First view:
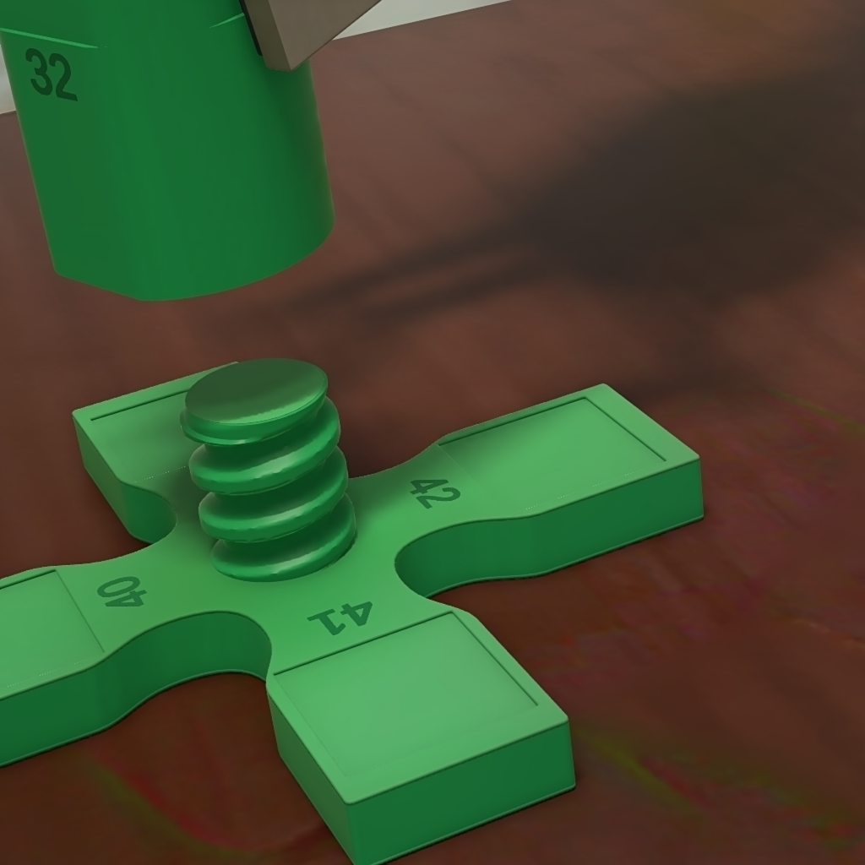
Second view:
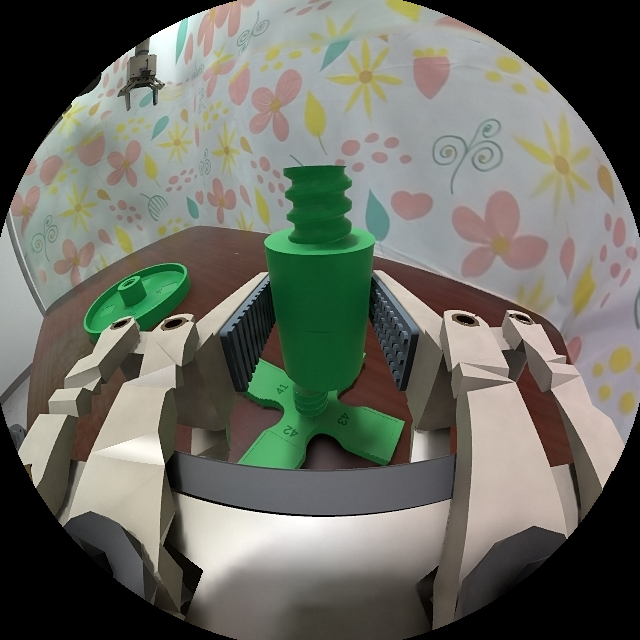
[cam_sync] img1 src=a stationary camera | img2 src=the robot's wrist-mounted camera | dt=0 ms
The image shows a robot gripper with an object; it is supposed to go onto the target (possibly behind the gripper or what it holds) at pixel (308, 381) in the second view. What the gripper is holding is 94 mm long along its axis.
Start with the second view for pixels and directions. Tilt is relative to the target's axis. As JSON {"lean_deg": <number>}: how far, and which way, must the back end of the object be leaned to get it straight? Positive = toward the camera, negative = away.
{"lean_deg": 2}
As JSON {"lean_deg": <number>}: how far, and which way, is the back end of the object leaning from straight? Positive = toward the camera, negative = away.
{"lean_deg": -2}
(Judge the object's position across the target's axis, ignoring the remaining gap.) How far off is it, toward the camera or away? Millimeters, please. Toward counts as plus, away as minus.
+2.7 mm
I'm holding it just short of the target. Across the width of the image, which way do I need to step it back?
To the left.
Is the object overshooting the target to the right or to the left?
right
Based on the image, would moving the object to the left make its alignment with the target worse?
No
